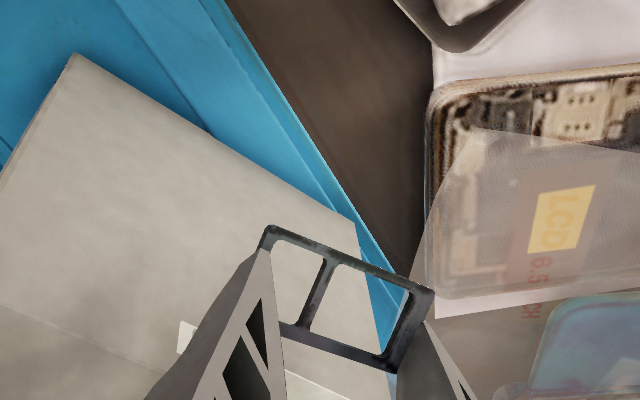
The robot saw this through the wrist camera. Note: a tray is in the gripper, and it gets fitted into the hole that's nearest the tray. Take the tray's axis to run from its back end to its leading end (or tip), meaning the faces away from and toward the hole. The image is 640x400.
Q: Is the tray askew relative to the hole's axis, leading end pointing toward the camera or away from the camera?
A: toward
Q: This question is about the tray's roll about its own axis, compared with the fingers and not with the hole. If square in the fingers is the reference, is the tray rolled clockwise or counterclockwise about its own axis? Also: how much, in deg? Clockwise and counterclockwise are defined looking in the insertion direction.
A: 2° clockwise
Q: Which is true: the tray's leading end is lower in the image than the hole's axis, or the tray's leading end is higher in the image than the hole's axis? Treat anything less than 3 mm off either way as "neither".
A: neither
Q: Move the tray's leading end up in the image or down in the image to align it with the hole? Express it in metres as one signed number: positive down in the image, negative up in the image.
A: -0.0006
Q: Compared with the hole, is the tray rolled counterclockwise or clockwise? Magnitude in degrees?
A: 6° counterclockwise
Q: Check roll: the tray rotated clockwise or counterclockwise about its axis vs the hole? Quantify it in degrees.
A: 6° counterclockwise
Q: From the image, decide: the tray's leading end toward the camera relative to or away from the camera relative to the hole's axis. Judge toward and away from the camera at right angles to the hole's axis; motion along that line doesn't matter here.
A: toward
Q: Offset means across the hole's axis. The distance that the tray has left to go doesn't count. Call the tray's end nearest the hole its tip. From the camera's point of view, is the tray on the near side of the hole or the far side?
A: The near side.
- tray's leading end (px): (318, 350)
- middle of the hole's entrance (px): (279, 381)
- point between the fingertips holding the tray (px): (341, 296)
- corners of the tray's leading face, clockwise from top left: (226, 320), (394, 372), (399, 376), (229, 323)
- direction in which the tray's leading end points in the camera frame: [-0.41, 0.91, 0.01]
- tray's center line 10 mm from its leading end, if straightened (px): (363, 308)
